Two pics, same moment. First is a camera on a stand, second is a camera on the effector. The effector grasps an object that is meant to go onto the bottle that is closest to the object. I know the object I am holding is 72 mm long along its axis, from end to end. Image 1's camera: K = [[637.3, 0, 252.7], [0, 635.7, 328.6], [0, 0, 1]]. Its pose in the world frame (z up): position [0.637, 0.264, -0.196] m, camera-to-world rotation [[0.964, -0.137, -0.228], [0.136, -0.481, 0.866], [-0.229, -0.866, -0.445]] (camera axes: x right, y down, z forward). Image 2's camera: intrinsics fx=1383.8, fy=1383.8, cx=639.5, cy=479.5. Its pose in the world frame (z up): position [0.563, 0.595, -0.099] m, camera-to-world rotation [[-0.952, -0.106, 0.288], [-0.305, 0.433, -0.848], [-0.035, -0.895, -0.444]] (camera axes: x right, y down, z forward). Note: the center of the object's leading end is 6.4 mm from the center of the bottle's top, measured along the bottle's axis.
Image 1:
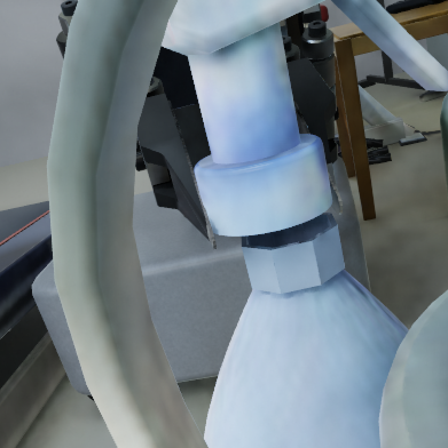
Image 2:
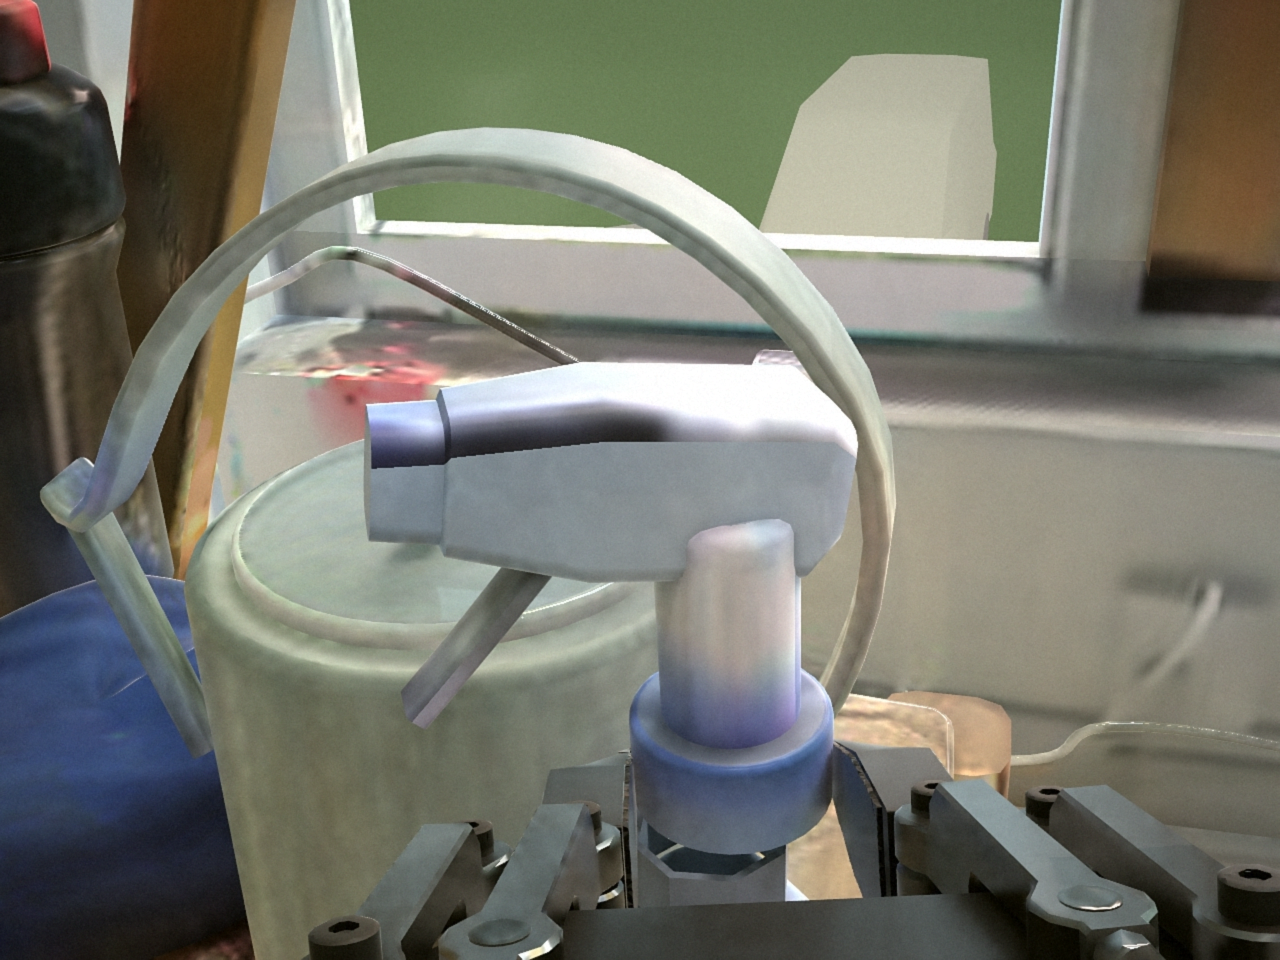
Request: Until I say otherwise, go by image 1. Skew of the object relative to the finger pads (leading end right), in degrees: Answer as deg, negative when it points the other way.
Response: 0.2
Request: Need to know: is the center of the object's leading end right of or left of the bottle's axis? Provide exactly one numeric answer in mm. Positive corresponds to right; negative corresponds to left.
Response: -4
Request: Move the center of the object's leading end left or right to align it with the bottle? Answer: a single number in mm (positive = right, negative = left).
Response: 4
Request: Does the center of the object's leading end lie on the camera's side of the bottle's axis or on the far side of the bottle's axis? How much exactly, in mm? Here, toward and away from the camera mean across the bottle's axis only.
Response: 3 mm to the camera's side
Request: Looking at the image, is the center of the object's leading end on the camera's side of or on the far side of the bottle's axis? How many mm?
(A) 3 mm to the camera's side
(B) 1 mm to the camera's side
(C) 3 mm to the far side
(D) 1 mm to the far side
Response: A
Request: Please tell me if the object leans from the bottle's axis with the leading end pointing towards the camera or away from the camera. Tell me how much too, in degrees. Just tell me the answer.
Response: 0.8° towards
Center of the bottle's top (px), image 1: x=287, y=229
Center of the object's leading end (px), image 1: x=269, y=212
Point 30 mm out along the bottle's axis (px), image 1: x=262, y=114
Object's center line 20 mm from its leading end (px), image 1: x=253, y=134
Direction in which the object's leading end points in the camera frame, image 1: [0.21, 0.88, 0.43]
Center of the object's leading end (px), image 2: x=732, y=785
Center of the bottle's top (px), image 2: x=710, y=826
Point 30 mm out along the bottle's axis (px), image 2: x=707, y=673
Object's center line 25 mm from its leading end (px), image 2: x=729, y=657
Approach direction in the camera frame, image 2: [0.03, 0.90, 0.44]
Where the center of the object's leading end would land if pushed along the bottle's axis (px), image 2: x=732, y=816
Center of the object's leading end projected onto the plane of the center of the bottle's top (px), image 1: x=275, y=236
